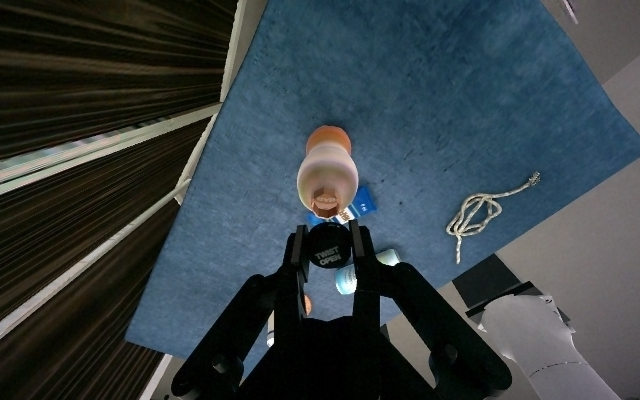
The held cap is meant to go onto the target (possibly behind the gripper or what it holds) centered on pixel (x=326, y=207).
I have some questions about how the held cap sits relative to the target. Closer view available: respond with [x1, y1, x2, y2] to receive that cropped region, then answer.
[290, 170, 390, 270]
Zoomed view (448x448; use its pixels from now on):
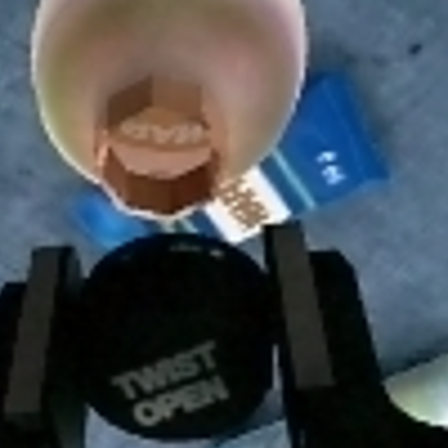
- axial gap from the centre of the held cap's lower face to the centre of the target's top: 35.1 mm
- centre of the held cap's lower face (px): [176, 305]
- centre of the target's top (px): [161, 166]
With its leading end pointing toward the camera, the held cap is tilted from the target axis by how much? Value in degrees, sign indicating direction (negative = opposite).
4
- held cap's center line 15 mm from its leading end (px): [177, 372]
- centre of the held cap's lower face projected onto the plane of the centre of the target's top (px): [174, 190]
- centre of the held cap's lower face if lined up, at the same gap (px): [161, 279]
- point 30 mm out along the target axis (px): [161, 260]
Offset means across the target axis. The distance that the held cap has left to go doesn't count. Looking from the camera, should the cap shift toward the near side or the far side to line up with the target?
Near side
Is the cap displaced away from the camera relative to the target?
Yes
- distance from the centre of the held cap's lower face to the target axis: 6.3 mm
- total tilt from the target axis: 4 degrees
